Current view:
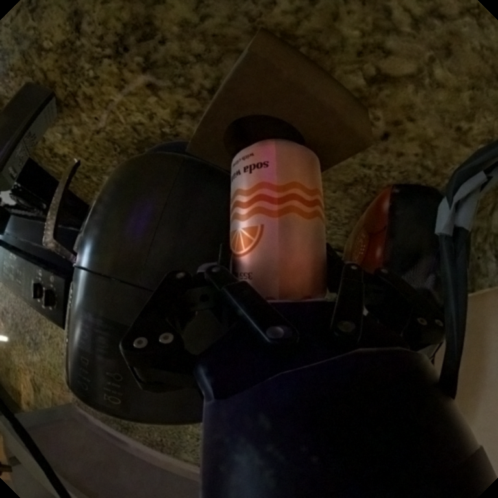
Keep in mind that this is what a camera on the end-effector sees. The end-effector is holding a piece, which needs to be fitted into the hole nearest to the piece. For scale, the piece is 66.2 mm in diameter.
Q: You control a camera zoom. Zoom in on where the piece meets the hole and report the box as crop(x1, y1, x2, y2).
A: crop(150, 70, 430, 350)
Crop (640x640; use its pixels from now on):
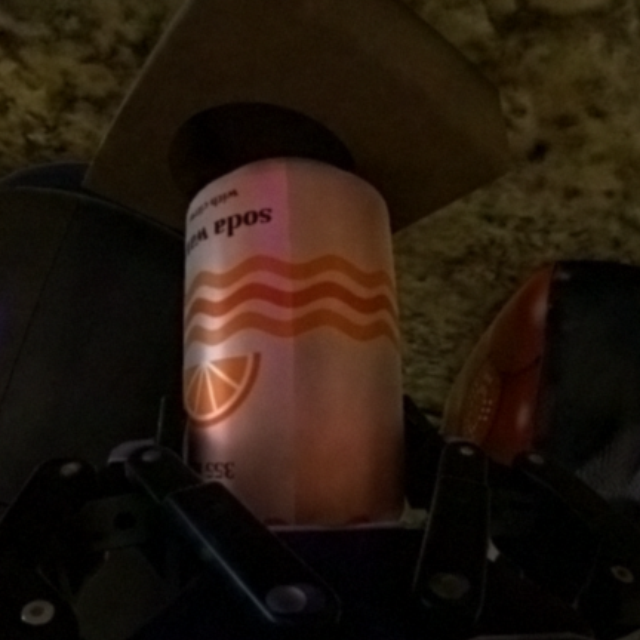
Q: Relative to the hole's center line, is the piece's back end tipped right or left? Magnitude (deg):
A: 12.3° right
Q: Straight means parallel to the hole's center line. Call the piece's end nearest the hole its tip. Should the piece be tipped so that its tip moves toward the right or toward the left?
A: Its tip should move toward the right.
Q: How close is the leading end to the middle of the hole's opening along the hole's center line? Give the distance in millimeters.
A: 7.0 mm
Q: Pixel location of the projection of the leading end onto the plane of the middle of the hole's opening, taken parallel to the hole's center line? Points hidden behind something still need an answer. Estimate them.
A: (289, 178)
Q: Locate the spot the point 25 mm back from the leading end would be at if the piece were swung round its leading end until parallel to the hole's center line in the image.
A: (274, 251)
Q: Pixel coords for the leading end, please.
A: (286, 192)
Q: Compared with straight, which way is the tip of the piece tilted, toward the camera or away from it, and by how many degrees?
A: Toward the camera, 10.8°
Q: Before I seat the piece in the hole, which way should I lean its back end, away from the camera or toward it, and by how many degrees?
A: Toward the camera, by 10.8 degrees.
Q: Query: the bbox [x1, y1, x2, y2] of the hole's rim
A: [168, 102, 358, 234]
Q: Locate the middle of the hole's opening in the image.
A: (261, 176)
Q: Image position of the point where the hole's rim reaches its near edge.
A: (275, 104)
